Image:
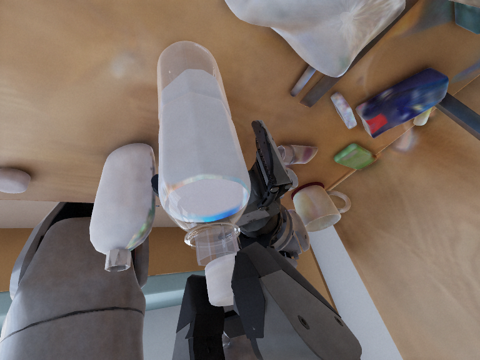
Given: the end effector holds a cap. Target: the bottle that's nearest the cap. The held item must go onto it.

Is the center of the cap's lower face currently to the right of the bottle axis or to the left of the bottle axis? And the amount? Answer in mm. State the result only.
Right, 6.8 mm

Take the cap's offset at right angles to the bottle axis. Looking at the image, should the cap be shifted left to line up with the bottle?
Yes

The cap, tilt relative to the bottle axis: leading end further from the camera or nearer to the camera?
Further

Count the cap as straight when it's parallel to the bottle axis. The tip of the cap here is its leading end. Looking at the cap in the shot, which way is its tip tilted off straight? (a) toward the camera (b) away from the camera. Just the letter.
b

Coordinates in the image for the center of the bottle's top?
(218, 259)

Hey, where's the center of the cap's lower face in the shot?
(232, 263)

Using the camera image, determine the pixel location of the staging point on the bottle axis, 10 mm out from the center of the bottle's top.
(221, 278)

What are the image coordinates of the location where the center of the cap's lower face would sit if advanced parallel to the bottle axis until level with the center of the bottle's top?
(231, 256)
